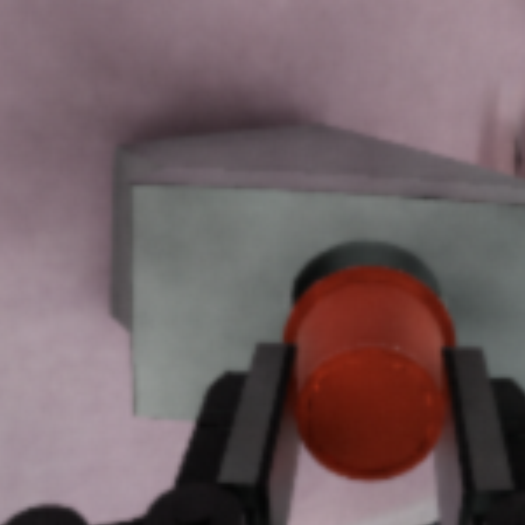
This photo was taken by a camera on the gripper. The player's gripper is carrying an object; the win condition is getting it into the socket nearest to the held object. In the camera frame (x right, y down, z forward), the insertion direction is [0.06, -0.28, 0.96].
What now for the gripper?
It's lined up and straight, so slide it straight in.
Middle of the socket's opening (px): (365, 321)
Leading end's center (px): (369, 348)
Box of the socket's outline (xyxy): [283, 240, 448, 397]
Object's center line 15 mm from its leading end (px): (369, 381)
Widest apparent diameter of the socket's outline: 164 px
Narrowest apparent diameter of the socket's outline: 157 px
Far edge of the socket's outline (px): (367, 397)
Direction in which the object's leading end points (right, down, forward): [0.07, -0.31, 0.95]
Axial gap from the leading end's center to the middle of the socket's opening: 1.6 cm
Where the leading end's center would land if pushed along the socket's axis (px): (368, 322)
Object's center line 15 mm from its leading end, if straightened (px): (369, 379)
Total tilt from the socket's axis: 1°
